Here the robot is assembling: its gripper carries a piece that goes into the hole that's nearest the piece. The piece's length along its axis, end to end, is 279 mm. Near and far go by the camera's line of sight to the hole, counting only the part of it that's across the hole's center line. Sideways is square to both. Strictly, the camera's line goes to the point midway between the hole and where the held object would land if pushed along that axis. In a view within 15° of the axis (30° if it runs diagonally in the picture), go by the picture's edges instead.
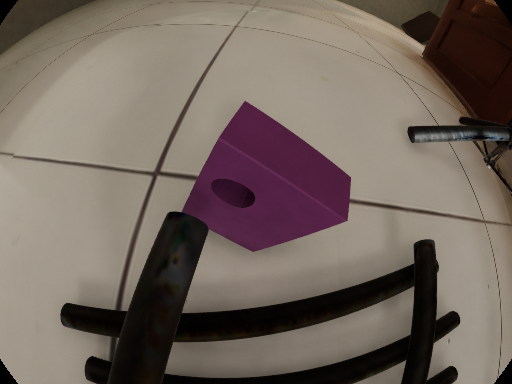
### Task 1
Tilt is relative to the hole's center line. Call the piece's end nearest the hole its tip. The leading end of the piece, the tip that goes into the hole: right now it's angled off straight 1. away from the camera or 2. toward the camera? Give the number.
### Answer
1
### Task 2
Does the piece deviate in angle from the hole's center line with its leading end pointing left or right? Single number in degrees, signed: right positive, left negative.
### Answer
-5
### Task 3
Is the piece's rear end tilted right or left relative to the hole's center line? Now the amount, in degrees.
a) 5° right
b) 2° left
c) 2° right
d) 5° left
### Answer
a
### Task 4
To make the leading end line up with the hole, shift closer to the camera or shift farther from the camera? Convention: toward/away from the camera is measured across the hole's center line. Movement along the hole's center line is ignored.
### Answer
Closer
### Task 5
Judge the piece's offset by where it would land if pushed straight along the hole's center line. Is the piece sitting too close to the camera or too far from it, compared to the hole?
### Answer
Too far
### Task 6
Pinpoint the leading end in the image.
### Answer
(188, 224)
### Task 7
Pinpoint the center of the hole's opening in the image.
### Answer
(233, 194)
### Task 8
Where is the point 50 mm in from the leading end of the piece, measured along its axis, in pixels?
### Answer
(144, 351)
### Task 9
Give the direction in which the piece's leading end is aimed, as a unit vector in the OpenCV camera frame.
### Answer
[0.20, -0.77, 0.60]
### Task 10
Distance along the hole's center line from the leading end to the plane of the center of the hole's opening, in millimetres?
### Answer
17.0 mm
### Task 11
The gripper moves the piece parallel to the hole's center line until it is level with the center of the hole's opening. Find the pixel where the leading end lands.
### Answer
(206, 190)
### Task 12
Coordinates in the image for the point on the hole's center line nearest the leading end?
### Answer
(215, 232)
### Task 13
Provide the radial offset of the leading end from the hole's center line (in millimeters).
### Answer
12.7 mm
